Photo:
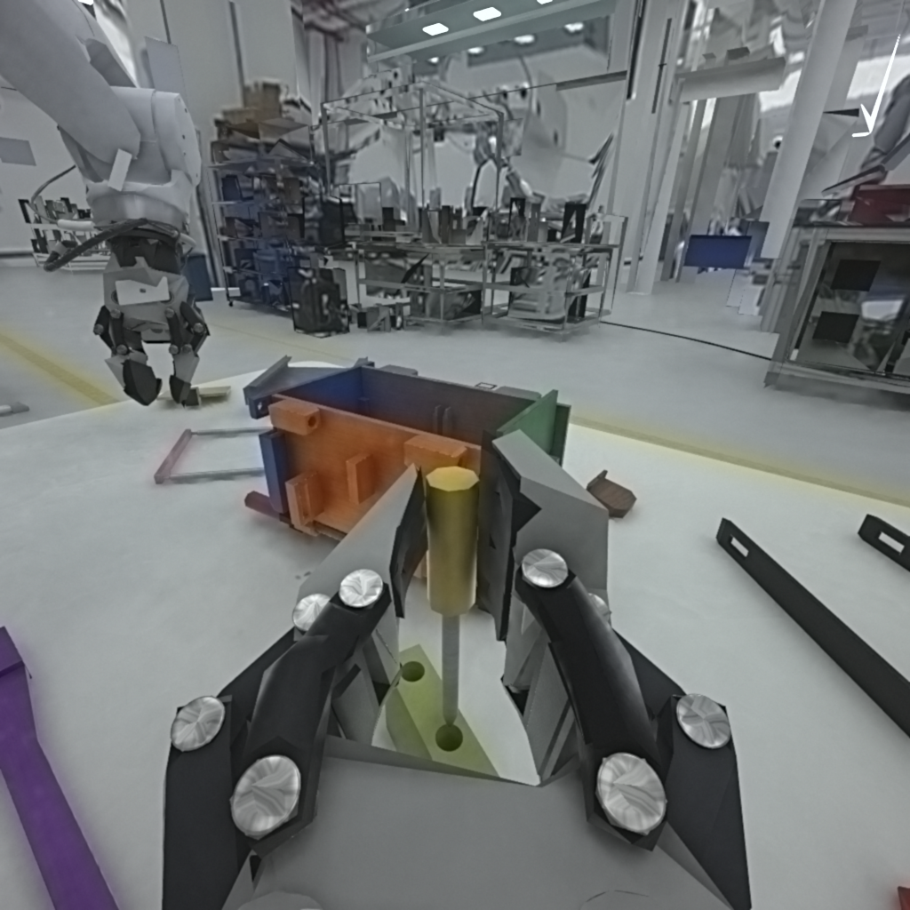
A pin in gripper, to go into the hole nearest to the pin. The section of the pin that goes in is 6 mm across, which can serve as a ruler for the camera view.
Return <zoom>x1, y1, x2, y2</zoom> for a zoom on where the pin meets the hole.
<zoom>390, 650, 510, 770</zoom>
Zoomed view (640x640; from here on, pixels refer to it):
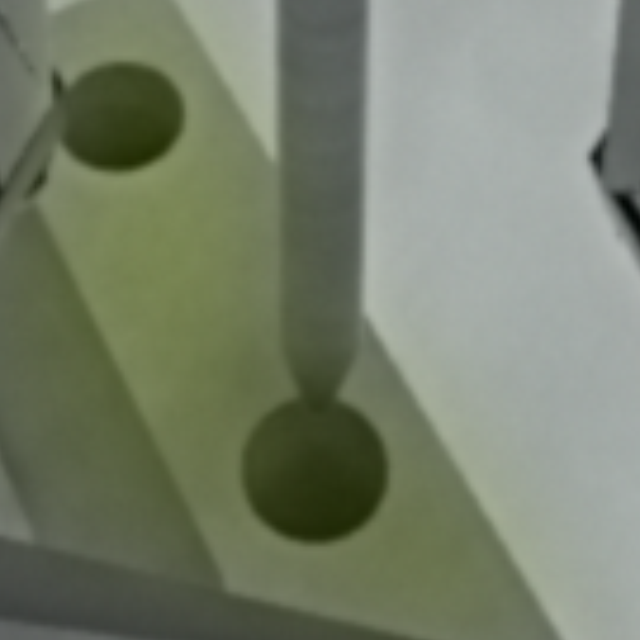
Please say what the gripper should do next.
Shift the pin 4 mm toward the camera. Then push it straight in.
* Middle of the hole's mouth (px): (314, 468)
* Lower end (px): (318, 402)
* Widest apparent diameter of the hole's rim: 150 px
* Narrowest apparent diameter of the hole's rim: 147 px
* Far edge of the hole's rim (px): (317, 395)
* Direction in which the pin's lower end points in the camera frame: [-0.01, 0.91, 0.42]
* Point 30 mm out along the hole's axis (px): (324, 169)
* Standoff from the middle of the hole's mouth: 1 mm
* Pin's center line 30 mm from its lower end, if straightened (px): (329, 103)
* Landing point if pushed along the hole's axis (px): (318, 415)
